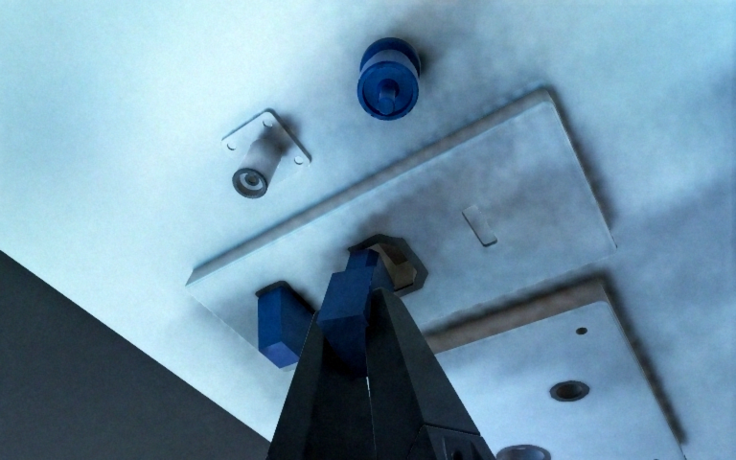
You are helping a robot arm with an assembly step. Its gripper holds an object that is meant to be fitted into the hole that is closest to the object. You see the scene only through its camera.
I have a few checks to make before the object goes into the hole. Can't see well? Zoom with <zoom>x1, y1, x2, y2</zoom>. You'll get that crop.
<zoom>300, 230, 520, 450</zoom>
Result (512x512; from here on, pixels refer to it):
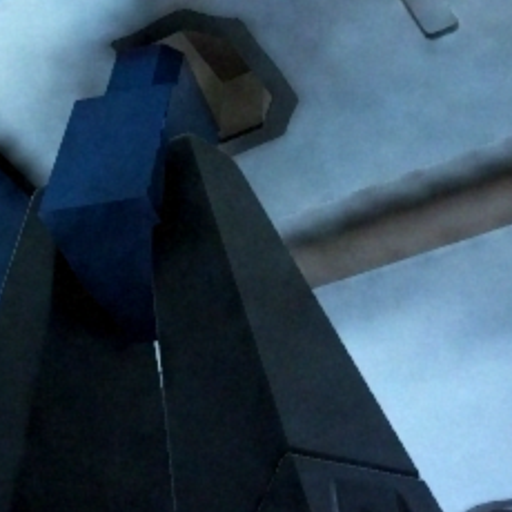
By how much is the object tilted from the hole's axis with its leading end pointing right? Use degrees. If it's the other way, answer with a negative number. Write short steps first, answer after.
Leading end at [172, 97]
20 mm back along its center line: [143, 224]
If it were straight, that would be at [160, 228]
The difference has a component of 16.5 px left
At about 9.52 px/mm, that's 16.5 / 9.52 = 1.7 mm
Its back end leans asin(1.7 / 20) = 5° that way, so its leading end points right
Answer: +5
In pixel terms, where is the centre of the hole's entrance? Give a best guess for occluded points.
[215, 84]
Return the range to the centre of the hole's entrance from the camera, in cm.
13.3 cm
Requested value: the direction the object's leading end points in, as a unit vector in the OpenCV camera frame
[0.16, -0.60, 0.79]
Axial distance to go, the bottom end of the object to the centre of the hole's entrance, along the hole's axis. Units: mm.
3.5 mm
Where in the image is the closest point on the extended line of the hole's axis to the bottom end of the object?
[214, 103]
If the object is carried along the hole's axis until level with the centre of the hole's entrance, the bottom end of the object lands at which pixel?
[174, 78]
